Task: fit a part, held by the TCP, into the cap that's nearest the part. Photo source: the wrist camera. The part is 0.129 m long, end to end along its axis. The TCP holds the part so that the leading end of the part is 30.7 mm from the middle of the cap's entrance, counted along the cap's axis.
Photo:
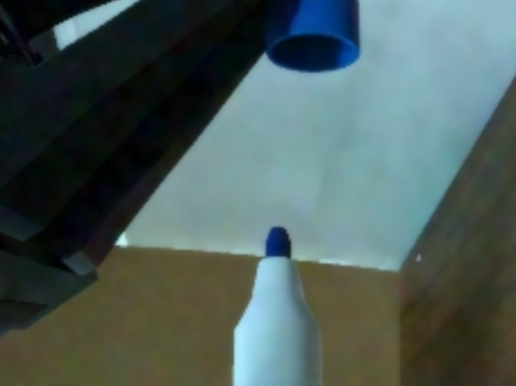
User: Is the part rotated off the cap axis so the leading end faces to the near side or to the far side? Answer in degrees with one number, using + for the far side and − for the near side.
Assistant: +13

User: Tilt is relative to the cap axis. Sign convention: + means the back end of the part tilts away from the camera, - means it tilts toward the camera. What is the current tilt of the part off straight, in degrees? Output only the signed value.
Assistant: -13
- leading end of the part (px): (278, 226)
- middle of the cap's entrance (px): (313, 53)
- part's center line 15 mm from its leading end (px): (277, 316)
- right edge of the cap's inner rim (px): (354, 54)
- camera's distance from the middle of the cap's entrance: 11.1 cm
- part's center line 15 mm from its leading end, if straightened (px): (277, 320)
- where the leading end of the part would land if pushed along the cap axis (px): (279, 54)
